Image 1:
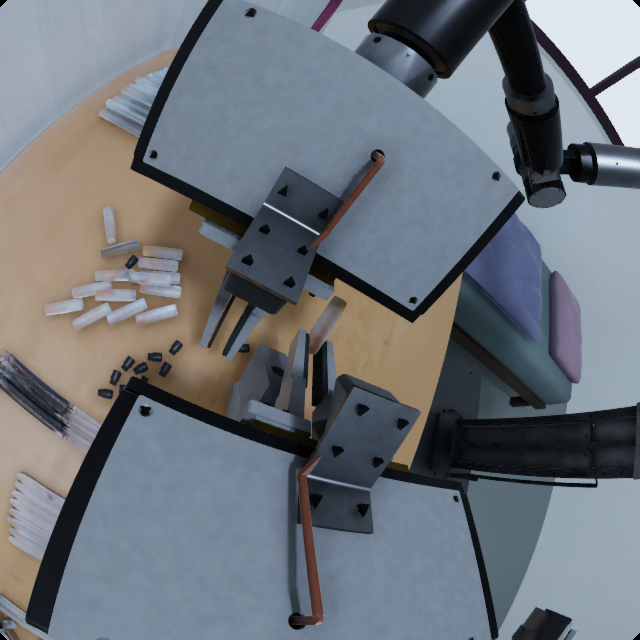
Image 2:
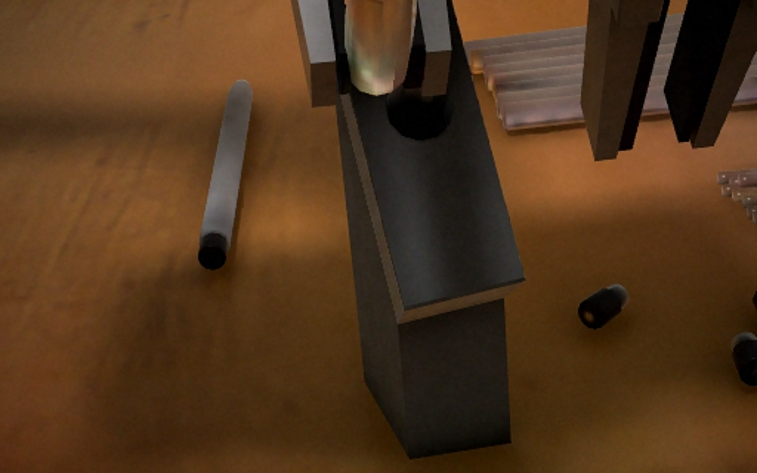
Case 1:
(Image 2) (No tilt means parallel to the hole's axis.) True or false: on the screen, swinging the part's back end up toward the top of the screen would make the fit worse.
True
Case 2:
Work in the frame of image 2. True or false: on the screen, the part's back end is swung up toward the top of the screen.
True
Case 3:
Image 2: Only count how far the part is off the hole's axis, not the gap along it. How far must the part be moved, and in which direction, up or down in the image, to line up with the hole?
1.3 mm down
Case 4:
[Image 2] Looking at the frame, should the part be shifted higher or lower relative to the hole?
Lower
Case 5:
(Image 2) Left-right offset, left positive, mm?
8.4 mm
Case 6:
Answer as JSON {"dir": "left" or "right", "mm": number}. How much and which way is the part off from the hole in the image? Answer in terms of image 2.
{"dir": "left", "mm": 8.4}
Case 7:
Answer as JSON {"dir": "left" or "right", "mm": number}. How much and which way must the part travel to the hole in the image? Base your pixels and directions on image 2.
{"dir": "right", "mm": 8.4}
